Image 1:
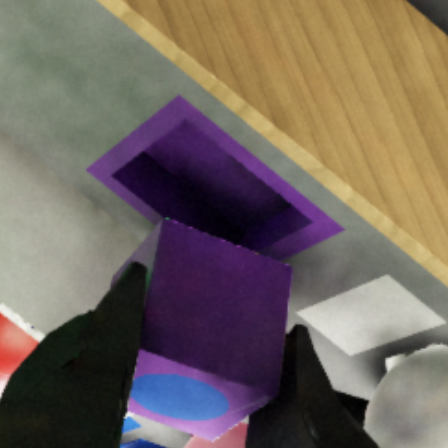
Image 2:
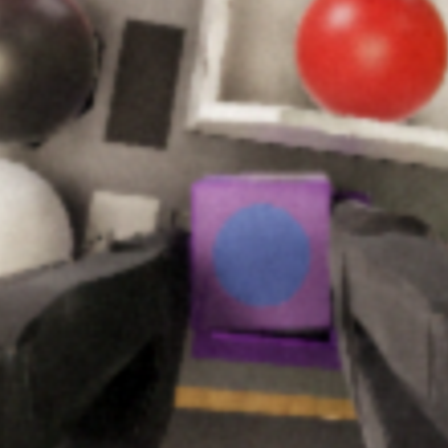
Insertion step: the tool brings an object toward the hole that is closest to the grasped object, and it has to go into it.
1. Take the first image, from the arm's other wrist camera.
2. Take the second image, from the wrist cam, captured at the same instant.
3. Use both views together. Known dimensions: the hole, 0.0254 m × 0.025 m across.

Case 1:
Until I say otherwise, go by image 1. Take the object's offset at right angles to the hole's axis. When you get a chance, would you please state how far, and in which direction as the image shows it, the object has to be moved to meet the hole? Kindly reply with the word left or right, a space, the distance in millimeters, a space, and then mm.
left 4.5 mm

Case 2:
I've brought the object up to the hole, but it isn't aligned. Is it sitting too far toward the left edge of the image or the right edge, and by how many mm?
The right edge, 4.5 mm

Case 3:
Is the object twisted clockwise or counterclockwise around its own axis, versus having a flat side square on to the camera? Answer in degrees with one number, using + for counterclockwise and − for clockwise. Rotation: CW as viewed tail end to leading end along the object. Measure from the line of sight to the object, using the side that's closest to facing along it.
-20

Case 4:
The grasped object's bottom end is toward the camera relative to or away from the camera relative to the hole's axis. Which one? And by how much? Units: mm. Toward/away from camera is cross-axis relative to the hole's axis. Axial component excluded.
7.5 mm away

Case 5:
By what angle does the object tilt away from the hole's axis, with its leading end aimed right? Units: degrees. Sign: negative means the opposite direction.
-16

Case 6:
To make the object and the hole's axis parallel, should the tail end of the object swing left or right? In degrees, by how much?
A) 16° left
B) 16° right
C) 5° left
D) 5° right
A

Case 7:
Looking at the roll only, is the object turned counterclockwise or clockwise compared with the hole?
Counterclockwise

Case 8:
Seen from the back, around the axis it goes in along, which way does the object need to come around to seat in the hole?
Clockwise

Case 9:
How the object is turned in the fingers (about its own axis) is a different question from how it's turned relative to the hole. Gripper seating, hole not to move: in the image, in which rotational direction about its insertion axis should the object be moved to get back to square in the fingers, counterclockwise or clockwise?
Counterclockwise

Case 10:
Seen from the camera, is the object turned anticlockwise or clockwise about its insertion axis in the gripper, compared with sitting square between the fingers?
Clockwise
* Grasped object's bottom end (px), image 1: (200, 270)
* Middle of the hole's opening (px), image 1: (207, 197)
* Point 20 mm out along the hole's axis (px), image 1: (152, 296)
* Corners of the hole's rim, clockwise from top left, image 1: (109, 173), (187, 118), (315, 224), (226, 267)
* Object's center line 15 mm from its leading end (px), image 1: (185, 355)
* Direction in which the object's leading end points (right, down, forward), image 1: [0.21, -0.78, 0.59]
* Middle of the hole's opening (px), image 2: (286, 271)
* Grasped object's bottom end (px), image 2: (266, 237)
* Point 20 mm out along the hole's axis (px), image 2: (317, 281)
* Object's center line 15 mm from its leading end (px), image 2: (263, 248)
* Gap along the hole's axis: 7.8 mm
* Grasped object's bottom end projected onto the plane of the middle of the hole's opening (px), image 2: (256, 235)
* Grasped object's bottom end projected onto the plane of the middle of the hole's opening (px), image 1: (220, 233)

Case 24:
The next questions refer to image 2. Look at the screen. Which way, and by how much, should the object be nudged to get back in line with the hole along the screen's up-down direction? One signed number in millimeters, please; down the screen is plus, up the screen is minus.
+6.5 mm

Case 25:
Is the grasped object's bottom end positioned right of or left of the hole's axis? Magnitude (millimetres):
5.7 mm left

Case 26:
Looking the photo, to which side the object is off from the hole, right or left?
Left
